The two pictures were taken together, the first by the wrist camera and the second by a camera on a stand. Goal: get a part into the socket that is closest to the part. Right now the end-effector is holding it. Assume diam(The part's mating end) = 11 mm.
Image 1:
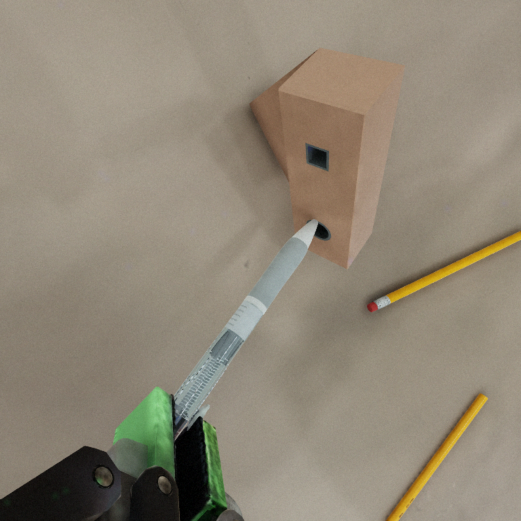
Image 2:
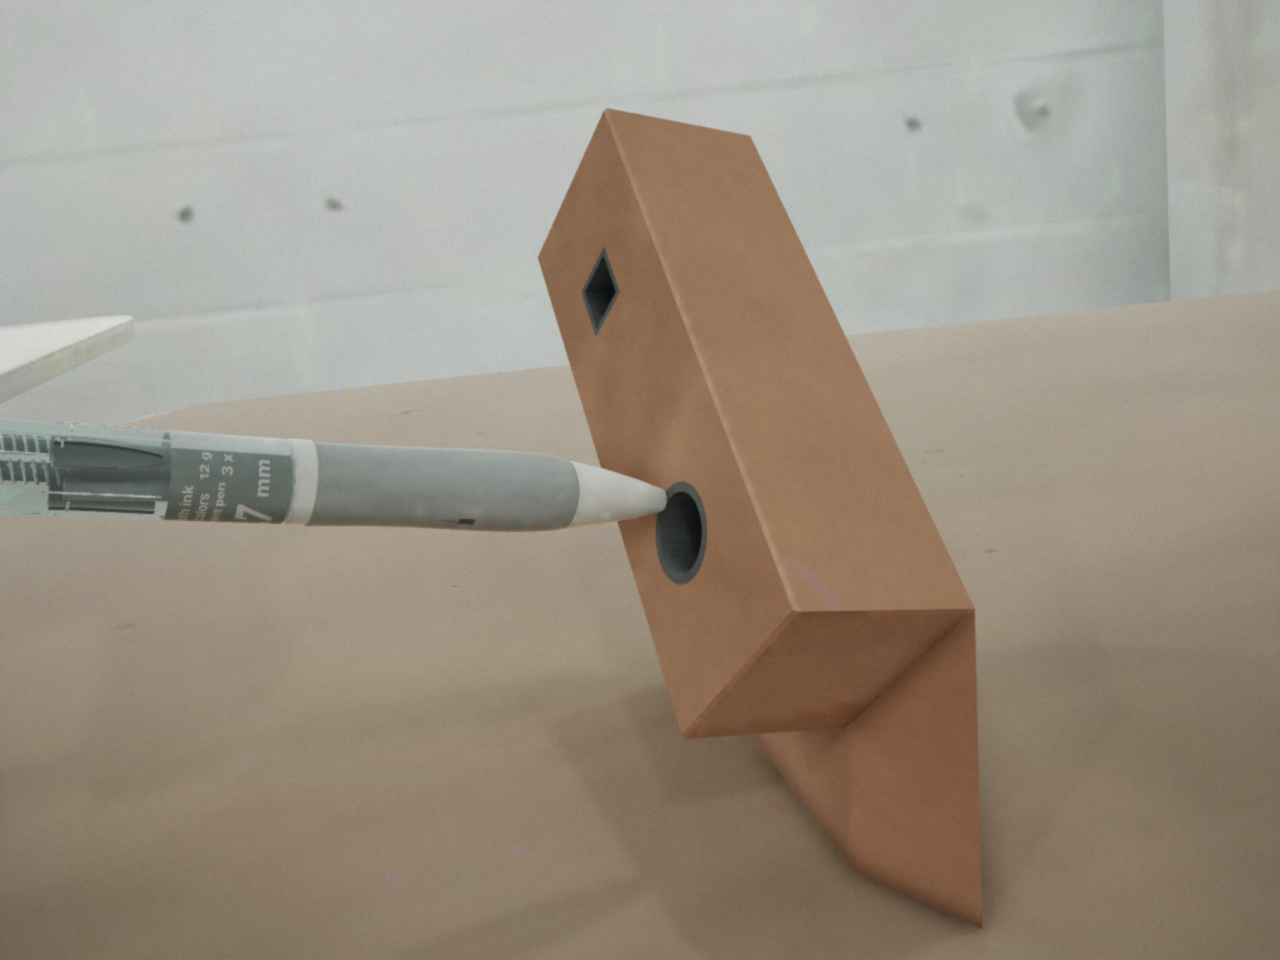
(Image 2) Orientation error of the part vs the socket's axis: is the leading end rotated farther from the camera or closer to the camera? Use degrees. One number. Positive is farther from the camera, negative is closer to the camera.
+1

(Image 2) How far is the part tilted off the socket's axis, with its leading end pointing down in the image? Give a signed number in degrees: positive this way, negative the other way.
+1

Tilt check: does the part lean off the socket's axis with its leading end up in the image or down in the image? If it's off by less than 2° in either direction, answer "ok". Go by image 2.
ok

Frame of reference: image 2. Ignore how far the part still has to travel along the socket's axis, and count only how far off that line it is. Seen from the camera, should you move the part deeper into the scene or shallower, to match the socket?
Shallower

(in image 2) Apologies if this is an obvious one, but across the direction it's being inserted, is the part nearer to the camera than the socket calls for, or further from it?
further
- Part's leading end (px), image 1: [315, 221]
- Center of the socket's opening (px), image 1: [318, 230]
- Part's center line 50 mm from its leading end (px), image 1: [257, 301]
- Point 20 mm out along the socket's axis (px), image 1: [296, 259]
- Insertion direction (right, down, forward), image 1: [0.58, -0.73, 0.35]
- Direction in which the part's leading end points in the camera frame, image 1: [0.56, -0.74, 0.37]
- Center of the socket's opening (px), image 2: [680, 532]
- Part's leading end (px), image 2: [661, 500]
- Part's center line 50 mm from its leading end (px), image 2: [314, 481]
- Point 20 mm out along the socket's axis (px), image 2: [549, 530]
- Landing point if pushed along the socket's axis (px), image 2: [663, 500]
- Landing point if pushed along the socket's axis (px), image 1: [315, 220]

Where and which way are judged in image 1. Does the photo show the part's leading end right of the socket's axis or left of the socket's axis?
Left

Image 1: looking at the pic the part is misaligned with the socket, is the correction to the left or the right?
to the right
